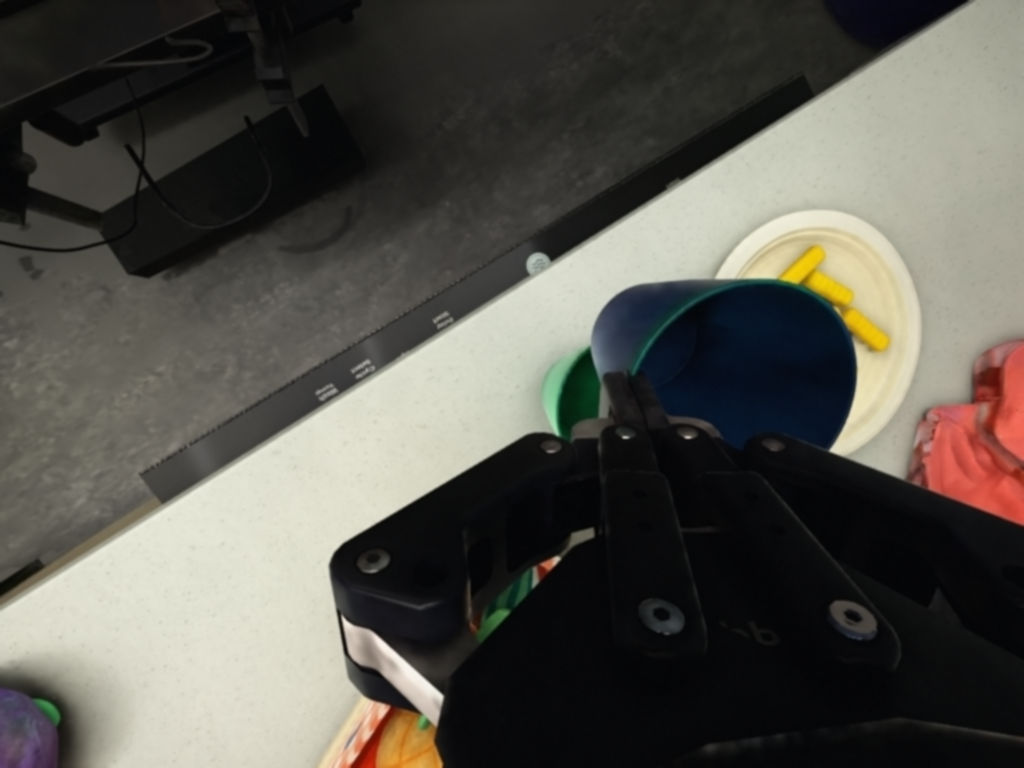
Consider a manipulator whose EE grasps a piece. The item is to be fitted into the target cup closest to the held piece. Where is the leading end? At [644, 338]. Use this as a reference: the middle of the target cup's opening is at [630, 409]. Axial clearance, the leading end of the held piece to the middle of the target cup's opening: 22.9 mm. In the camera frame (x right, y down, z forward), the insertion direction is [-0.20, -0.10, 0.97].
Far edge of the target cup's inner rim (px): [695, 422]
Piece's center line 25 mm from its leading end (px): [666, 353]
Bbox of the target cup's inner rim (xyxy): [558, 336, 696, 481]
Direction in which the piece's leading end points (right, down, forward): [-0.14, -0.33, 0.93]
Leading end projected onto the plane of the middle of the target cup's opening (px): [624, 337]
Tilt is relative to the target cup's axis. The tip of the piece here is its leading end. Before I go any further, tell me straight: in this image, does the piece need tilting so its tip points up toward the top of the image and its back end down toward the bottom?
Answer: No
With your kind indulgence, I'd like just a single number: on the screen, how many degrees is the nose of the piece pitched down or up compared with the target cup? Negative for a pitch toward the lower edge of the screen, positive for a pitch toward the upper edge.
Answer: +14°
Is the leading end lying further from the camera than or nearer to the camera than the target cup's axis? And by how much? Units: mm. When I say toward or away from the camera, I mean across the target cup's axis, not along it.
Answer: Nearer, 11.4 mm
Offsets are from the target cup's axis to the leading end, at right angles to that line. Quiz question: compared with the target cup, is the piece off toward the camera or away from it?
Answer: Toward it
